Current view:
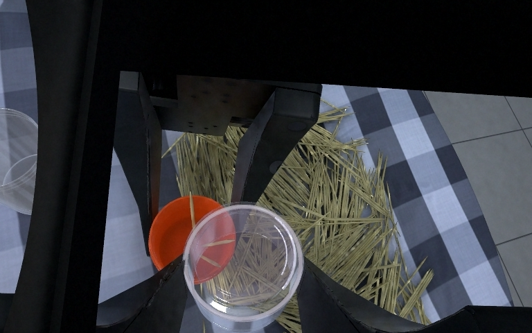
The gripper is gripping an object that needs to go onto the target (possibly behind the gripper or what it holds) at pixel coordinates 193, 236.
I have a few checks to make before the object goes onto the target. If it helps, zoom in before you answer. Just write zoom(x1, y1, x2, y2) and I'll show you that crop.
zoom(20, 3, 350, 333)
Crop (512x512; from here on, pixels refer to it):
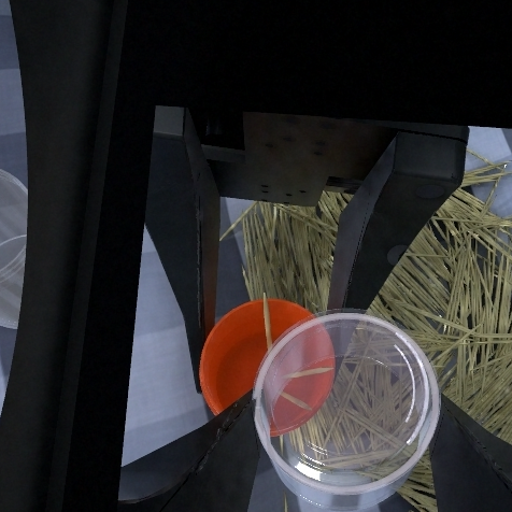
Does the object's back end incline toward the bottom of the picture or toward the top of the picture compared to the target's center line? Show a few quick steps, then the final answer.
Leading end at (345, 426)
30 mm back along its center line: (347, 391)
If it were straight, that would be at (363, 420)
The difference has a component of 28.6 px toward the top of the picture
At about 4.0 px/mm, that's 28.6 / 4.0 = 7.2 mm
Its back end leans asin(7.2 / 30) = 14° that way, so its leading end points toward the bottom of the picture
So: Up
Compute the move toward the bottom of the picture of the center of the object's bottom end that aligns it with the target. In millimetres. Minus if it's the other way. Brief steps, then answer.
Leading end at (345, 426), target at (269, 362)
Gap along the axis ≈ 13.8 mm
Pushed straight on, it lands at (339, 428)
Its miss has a component of 64.6 px toward the bottom of the picture
Scale that way ≈ 3.09 px/mm
Offset = 64.6 / 3.09 = 20.9 mm
So: -20.9
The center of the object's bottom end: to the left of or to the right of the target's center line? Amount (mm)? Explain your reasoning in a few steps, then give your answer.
Leading end at (345, 426), target at (269, 362)
Gap along the axis ≈ 13.8 mm
Pushed straight on, it lands at (339, 428)
Its miss has a component of 72.7 px right
Scale that way ≈ 3.02 px/mm
Offset = 72.7 / 3.02 = 24.1 mm
So: 24.1 mm right
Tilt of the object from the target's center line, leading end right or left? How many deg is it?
8° right
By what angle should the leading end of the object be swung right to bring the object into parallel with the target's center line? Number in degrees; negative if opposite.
-8
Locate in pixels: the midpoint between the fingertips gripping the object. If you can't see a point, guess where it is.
(347, 385)
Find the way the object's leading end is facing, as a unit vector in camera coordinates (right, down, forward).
[-0.07, 0.57, 0.82]
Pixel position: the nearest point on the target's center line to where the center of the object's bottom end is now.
(270, 355)
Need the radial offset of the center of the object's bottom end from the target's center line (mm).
31.9
